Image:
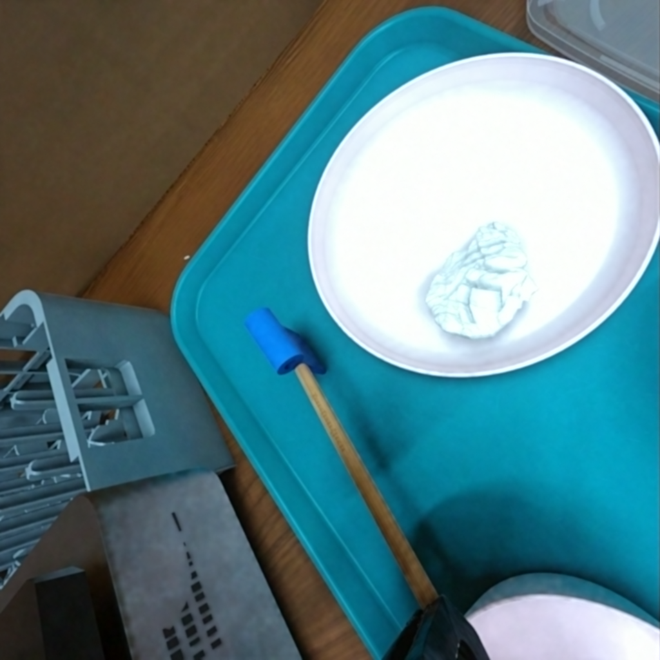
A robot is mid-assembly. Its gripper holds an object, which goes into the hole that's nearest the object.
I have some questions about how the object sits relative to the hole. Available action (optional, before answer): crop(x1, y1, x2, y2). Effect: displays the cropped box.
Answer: crop(250, 330, 350, 430)
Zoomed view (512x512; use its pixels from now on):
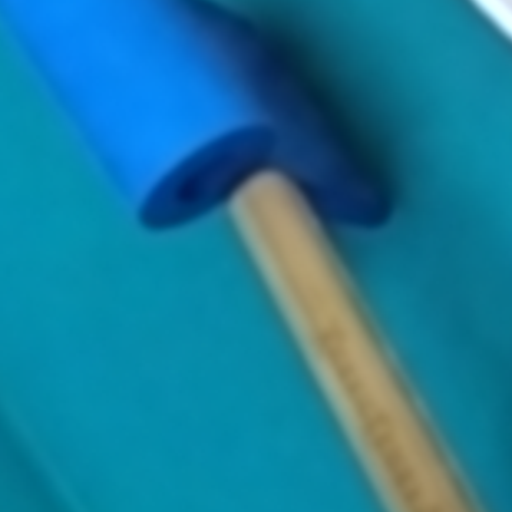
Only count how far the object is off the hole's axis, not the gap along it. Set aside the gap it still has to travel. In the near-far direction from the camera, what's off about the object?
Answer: It's too far from the camera.
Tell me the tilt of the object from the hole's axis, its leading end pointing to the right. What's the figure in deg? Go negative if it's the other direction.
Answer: +6
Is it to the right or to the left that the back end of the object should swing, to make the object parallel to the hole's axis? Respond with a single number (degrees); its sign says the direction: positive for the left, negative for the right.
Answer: -6
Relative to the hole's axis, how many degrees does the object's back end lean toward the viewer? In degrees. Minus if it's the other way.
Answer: +17
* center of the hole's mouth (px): [208, 178]
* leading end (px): [259, 191]
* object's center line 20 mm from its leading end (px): [333, 325]
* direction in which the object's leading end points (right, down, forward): [-0.43, -0.62, 0.65]
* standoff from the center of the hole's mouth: 3 mm
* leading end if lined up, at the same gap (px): [225, 201]
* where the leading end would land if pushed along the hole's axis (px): [243, 168]
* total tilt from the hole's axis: 18°
